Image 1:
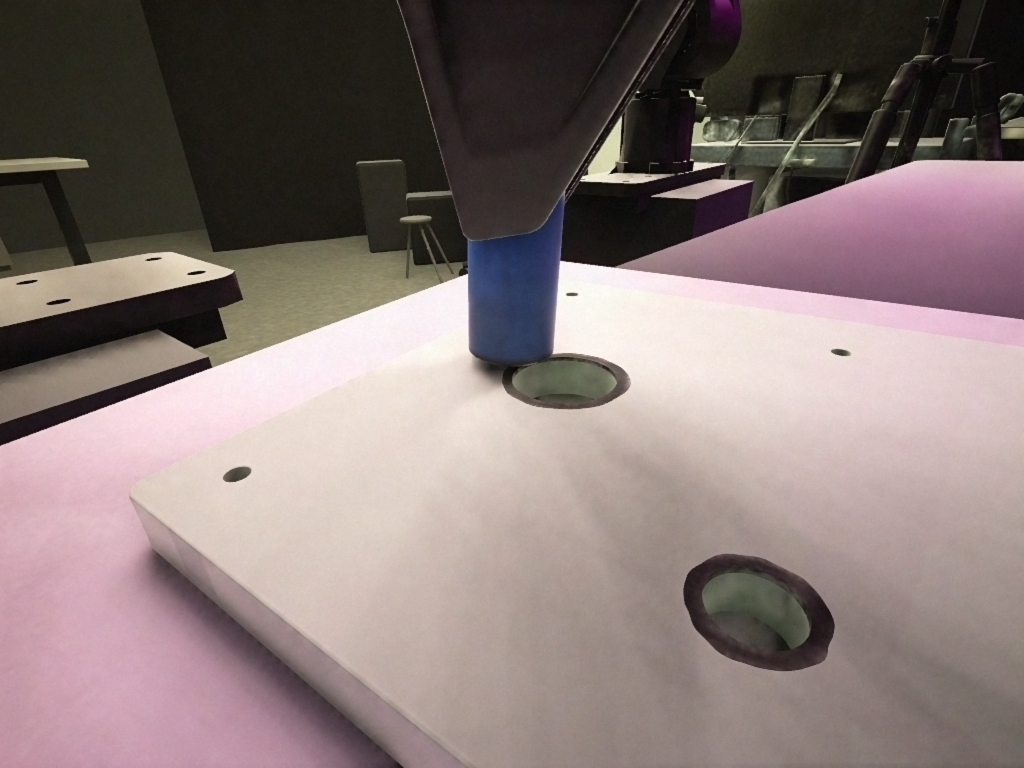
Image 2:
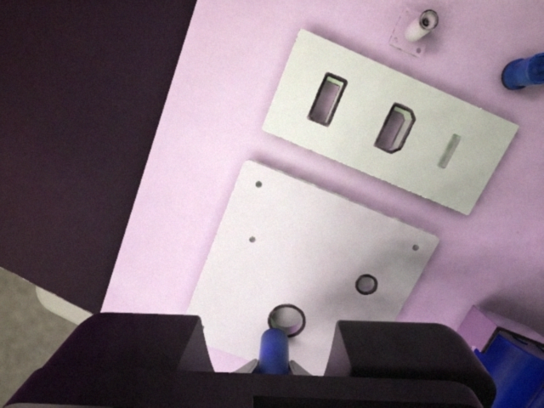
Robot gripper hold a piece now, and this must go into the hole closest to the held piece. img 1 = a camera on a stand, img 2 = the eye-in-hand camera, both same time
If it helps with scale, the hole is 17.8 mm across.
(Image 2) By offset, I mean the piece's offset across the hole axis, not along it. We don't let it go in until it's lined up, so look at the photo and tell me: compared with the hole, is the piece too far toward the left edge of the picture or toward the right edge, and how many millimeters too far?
Toward the left edge, 7.2 mm
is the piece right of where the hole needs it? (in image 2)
no
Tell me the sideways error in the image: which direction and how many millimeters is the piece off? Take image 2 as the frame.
Left, 7.2 mm
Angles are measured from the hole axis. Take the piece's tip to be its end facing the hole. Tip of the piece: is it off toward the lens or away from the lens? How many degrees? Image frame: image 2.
Away from the lens, 3.5°
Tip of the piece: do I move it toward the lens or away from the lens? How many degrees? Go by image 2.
Toward the lens, 3.5°
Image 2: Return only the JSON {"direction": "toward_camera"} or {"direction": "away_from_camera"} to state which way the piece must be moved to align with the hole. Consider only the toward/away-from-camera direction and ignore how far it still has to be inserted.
{"direction": "toward_camera"}
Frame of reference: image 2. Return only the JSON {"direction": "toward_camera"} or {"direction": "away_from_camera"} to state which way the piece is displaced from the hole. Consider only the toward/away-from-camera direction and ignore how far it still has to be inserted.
{"direction": "away_from_camera"}
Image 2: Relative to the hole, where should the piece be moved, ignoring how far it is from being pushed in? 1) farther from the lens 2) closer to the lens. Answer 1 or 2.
2
